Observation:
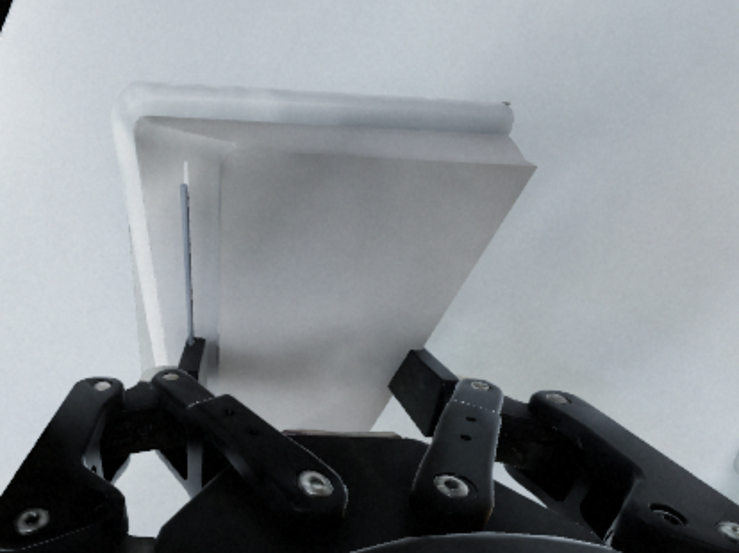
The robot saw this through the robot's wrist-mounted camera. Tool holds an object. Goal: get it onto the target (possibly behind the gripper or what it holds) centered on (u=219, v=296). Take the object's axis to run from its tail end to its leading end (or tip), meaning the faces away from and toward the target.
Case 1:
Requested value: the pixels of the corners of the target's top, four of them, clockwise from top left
(116, 102), (326, 109), (288, 426), (145, 425)

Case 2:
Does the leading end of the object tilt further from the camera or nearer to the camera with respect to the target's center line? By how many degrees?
23° nearer

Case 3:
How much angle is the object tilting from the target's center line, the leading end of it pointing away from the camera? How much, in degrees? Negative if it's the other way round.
-23

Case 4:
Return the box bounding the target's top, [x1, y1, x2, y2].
[116, 102, 326, 426]

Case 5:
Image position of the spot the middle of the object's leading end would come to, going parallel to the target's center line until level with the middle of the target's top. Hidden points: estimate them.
(258, 286)

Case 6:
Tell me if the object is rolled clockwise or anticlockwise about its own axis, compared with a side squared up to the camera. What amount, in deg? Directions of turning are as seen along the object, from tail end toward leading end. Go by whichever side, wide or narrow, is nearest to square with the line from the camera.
10° clockwise

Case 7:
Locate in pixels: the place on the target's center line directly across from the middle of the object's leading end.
(221, 342)

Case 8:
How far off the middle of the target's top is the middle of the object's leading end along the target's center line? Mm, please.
Can't tell exactly at this size: roughly 39 to 62 mm. A closer look would help.

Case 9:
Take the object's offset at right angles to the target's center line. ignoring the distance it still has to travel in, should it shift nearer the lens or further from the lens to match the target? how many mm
further from the lens, 2 mm
